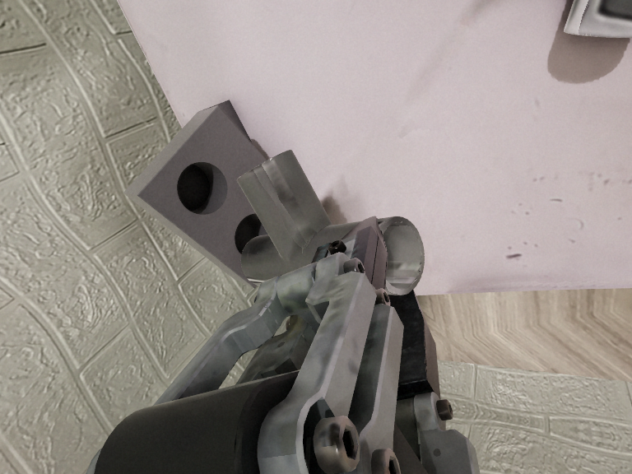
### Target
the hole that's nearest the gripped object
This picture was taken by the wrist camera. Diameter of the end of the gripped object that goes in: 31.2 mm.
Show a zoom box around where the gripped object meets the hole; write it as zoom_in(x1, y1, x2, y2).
zoom_in(160, 170, 360, 370)
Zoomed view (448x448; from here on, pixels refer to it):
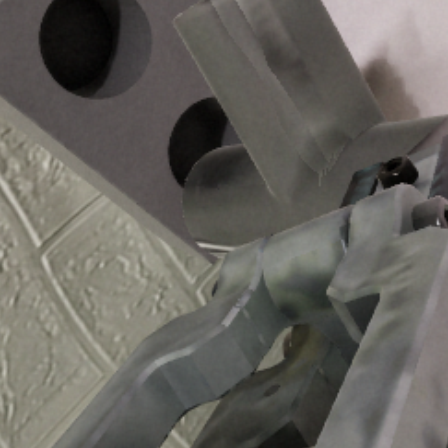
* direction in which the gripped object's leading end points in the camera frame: [-0.62, 0.07, 0.78]
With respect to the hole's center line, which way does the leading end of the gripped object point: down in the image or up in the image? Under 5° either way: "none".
down
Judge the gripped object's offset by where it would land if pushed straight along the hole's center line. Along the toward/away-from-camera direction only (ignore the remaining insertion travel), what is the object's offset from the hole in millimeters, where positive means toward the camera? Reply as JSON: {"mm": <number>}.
{"mm": 9.5}
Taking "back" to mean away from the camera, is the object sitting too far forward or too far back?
too far forward
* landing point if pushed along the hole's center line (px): (176, 183)
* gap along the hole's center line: 32.1 mm
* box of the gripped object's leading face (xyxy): [180, 146, 279, 259]
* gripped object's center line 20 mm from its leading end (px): (272, 200)
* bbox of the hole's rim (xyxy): [168, 96, 259, 199]
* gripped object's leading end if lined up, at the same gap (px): (273, 163)
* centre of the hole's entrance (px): (215, 148)
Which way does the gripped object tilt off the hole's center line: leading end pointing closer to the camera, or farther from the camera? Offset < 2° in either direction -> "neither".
farther
